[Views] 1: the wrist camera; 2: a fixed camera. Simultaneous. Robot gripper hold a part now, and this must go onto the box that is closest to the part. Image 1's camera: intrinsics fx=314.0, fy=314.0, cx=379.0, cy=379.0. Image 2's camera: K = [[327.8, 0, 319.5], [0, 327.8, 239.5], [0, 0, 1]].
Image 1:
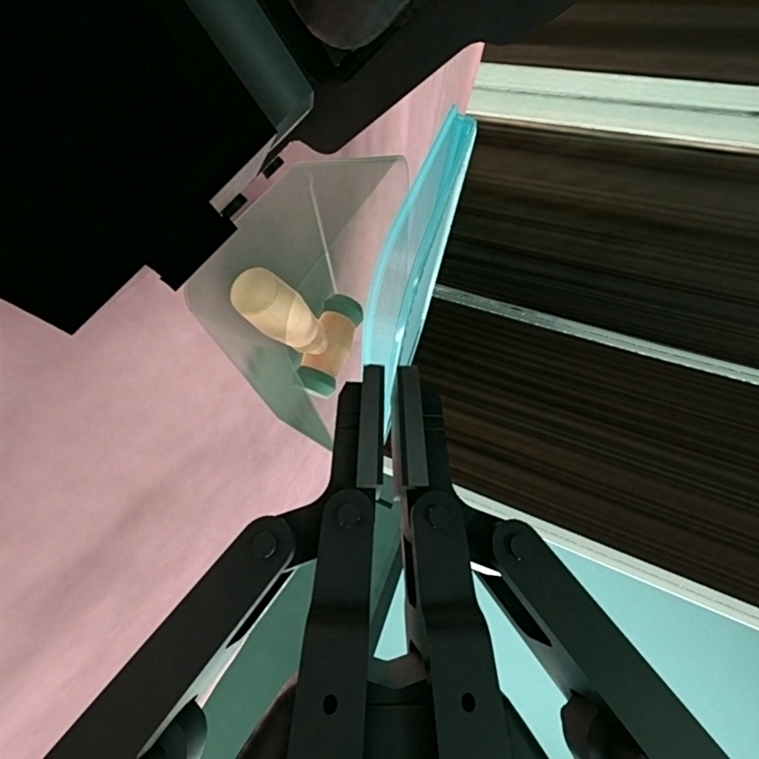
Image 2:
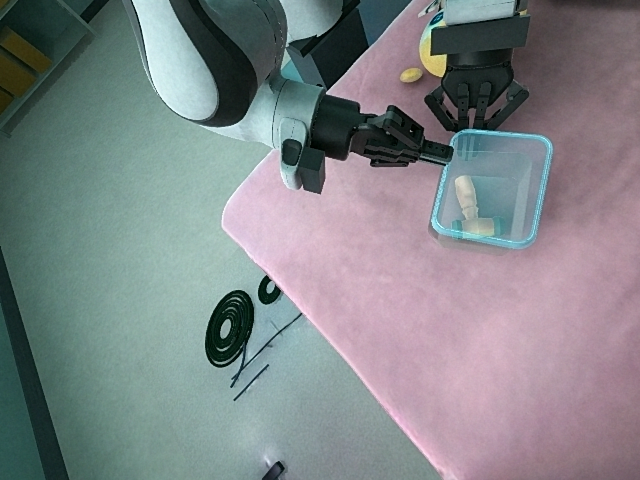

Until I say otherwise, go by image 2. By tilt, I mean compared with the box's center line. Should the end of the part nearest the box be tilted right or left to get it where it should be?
right

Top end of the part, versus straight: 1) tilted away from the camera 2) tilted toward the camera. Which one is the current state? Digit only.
2

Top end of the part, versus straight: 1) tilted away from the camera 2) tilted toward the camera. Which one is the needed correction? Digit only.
1

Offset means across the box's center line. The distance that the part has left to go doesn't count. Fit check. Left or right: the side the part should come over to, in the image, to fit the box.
Left

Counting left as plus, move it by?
11 mm

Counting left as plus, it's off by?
-11 mm

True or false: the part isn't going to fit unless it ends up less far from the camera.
True

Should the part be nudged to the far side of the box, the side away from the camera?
No

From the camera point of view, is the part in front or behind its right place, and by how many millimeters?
Behind, 8 mm

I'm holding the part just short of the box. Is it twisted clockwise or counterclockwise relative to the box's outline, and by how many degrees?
Clockwise, 2 degrees.

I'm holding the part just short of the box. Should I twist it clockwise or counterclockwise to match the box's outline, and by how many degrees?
Counterclockwise, 2 degrees.

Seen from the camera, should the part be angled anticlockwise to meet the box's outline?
Yes
